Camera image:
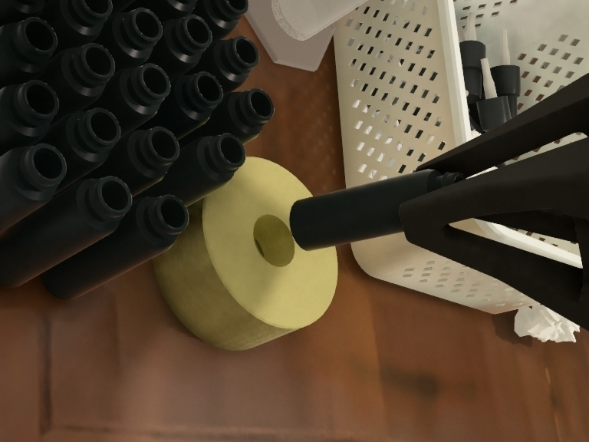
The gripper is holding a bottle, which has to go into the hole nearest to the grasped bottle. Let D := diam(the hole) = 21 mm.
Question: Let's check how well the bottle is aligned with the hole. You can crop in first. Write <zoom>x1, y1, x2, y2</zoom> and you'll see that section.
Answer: <zoom>150, 30, 480, 360</zoom>
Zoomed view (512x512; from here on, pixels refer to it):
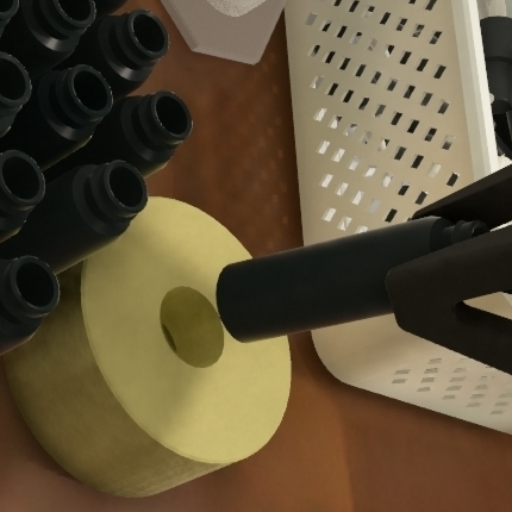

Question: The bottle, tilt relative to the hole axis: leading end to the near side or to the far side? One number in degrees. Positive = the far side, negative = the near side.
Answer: -6

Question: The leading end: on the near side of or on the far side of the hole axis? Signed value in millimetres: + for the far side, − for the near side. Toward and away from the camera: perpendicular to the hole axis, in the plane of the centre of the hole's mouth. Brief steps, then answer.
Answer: Leading end at [237, 303], hole at [192, 326]
Gap along the axis ≈ 25.9 mm
Pushed straight in, it lands at [163, 339]
Its miss has a component of 32.0 px to the near side
Scale that way ≈ 2.8 px/mm
Offset = 32.0 / 2.8 = 11.4 mm
=> -11.4

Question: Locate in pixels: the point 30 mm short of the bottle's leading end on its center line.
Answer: [348, 279]

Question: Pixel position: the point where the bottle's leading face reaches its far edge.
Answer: [257, 293]

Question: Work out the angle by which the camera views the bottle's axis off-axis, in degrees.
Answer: 56°

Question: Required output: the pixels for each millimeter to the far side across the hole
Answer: 2.7

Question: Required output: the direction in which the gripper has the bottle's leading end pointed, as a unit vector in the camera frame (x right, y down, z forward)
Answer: [-0.81, 0.18, 0.56]

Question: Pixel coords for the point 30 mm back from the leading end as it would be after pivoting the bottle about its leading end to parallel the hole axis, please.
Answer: [331, 258]
